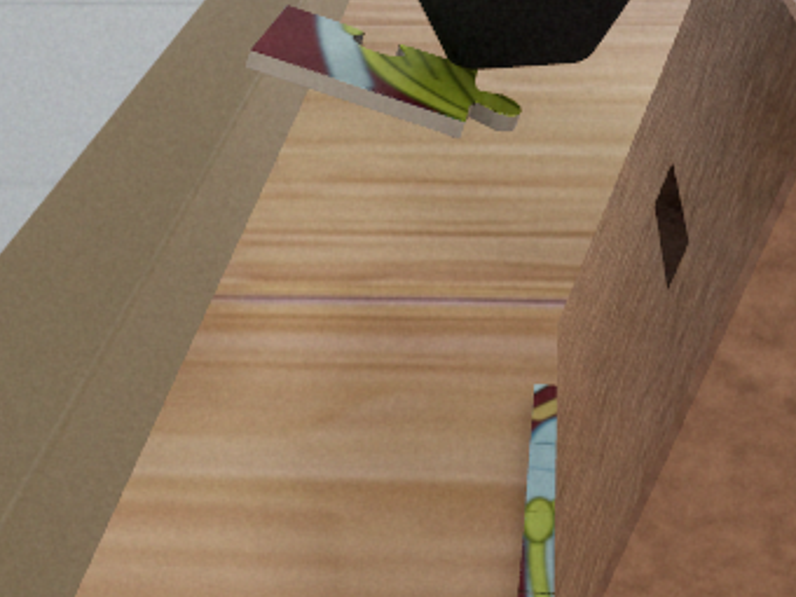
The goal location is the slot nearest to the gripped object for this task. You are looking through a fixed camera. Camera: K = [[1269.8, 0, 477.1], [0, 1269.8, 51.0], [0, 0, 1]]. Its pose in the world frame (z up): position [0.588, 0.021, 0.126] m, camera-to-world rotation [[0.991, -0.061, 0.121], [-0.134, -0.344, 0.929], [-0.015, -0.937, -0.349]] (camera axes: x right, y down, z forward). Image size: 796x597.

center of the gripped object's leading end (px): (518, 118)
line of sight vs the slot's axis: 77°
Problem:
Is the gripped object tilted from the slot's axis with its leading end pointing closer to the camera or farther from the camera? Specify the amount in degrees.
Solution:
closer, 1°
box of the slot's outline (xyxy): [654, 161, 689, 290]
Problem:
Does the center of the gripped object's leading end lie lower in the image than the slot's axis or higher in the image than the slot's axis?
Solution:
higher
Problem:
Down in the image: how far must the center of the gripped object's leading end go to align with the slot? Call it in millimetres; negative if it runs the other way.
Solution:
5
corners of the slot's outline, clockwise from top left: (672, 161), (689, 241), (667, 290), (654, 204)
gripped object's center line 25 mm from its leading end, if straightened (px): (268, 32)
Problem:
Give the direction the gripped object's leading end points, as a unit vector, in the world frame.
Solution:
[0.92, -0.21, -0.32]
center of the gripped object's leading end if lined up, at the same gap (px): (502, 164)
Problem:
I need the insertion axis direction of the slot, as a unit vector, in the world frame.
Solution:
[0.92, -0.21, -0.33]
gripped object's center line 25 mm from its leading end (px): (268, 34)
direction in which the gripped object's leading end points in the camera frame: [0.95, 0.32, 0.03]
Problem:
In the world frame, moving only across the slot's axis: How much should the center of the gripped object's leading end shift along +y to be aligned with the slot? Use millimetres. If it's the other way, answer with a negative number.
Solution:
-1
